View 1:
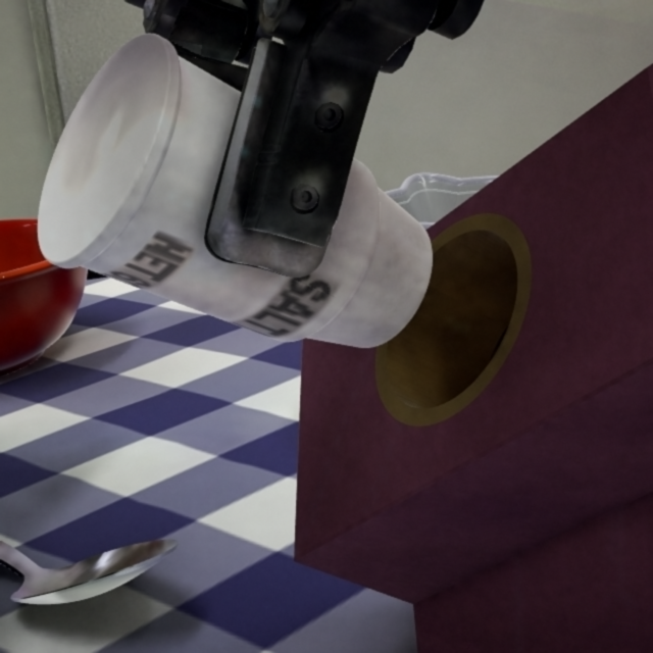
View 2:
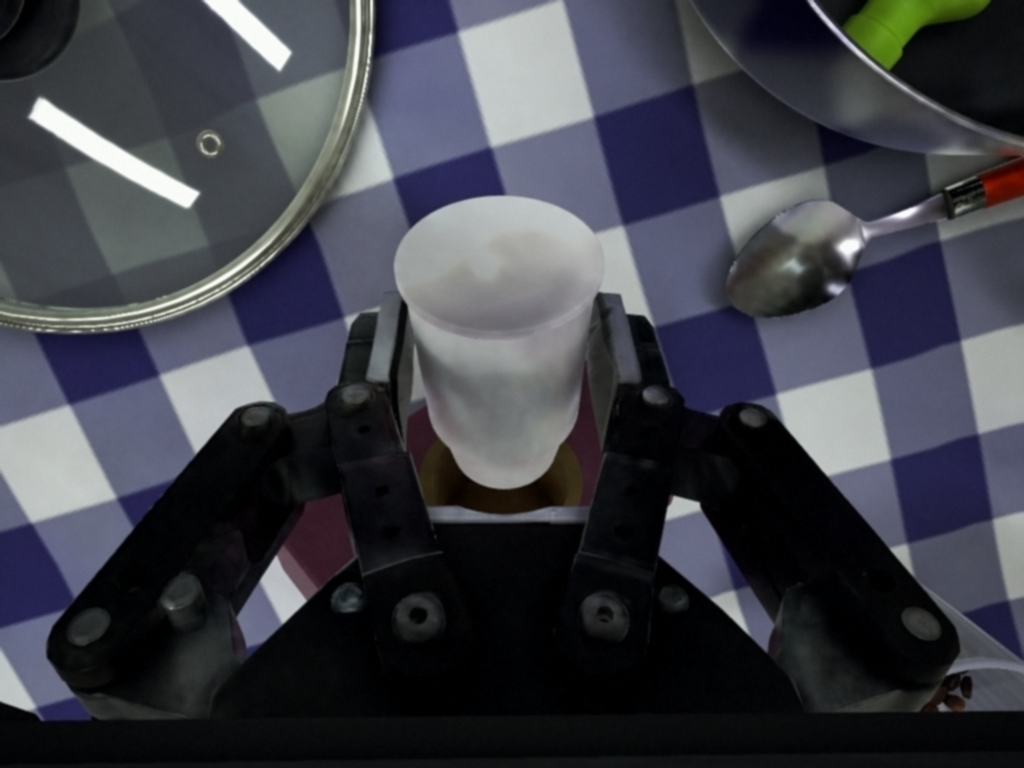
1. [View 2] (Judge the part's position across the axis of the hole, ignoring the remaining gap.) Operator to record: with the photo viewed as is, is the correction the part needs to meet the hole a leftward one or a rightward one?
Leftward

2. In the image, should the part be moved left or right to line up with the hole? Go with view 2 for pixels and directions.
Left

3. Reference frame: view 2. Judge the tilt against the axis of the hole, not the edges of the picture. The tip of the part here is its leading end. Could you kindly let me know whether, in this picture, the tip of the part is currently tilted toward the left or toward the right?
The tip is tilted toward the right.

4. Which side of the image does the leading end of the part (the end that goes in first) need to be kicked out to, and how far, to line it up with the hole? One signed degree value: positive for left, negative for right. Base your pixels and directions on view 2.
1.9°

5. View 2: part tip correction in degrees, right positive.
-1.9
